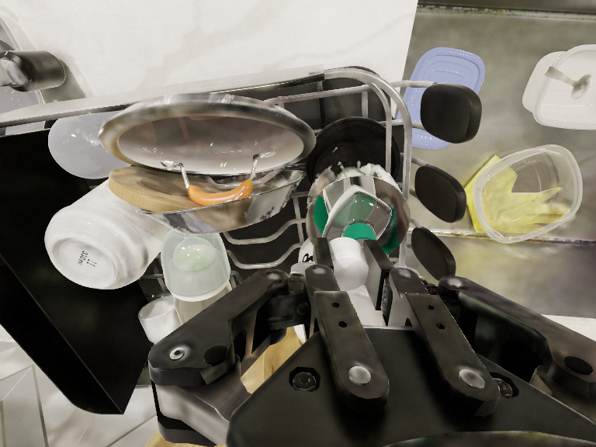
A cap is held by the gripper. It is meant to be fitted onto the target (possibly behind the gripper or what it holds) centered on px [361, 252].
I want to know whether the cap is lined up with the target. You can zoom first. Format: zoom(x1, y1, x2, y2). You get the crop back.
zoom(280, 180, 410, 310)
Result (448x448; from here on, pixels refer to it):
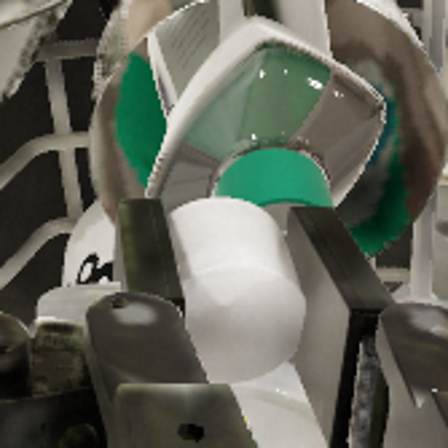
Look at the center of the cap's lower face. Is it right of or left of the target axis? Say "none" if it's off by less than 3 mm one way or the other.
Left
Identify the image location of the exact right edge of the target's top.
(344, 240)
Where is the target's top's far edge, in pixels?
(289, 296)
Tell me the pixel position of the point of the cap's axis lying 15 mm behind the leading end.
(228, 314)
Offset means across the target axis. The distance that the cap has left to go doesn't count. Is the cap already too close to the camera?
Yes
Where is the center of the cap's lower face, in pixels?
(214, 257)
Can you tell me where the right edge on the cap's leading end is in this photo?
(285, 243)
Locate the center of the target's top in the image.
(282, 248)
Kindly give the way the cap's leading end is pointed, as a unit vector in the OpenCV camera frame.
[-0.02, -0.49, 0.87]
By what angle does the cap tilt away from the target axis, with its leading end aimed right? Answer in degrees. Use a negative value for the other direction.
-5
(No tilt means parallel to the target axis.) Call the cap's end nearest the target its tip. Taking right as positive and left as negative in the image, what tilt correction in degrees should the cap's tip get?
5°
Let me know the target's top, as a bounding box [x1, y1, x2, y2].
[221, 198, 344, 296]
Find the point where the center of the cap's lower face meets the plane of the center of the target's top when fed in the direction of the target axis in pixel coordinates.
(212, 245)
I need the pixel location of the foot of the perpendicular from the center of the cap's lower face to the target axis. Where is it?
(285, 261)
